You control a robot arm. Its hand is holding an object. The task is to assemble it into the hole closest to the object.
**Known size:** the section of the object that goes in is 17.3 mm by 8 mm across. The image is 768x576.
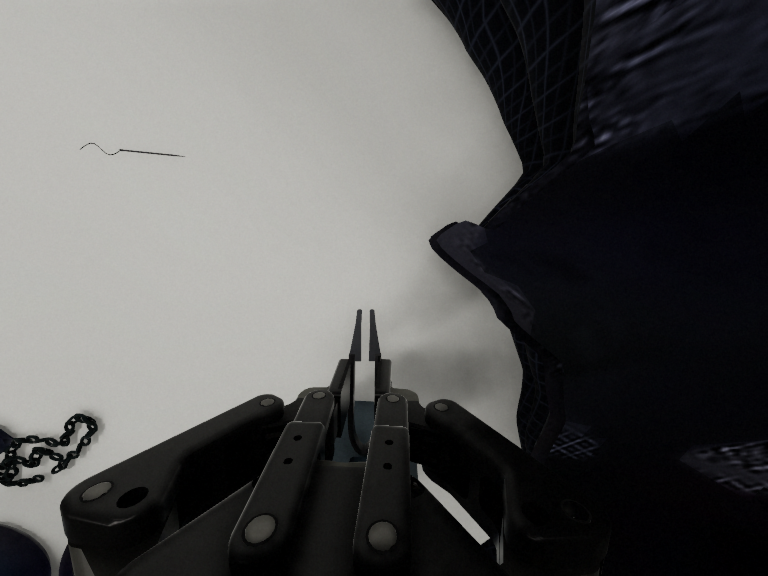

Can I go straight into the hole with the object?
Not yet. Tilt the object's back end 14° closer to the camera, pivoting on its leading end. Shift the object 3.3 mm right and 7.5 mm closer to the camera. Then guide it straight in.

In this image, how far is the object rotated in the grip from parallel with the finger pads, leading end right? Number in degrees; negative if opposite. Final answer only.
1
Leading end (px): (363,452)
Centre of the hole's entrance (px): (369,468)
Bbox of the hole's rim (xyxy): [345, 456, 391, 480]
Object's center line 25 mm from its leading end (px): (364,406)
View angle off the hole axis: 44°
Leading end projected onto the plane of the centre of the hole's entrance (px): (363,456)
